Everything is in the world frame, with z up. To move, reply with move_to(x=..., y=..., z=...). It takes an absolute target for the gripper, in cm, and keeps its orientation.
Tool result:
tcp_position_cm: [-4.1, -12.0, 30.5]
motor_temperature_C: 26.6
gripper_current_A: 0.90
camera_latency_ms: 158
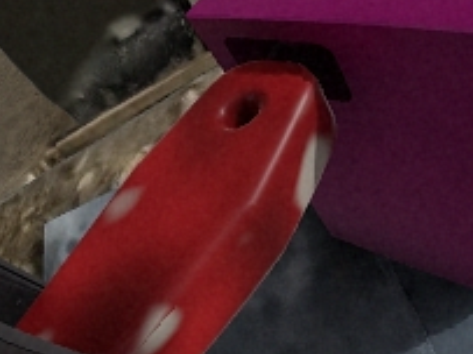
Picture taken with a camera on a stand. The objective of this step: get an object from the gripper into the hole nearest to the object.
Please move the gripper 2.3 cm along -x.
move_to(x=-6.4, y=-12.0, z=30.5)
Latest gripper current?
0.90 A
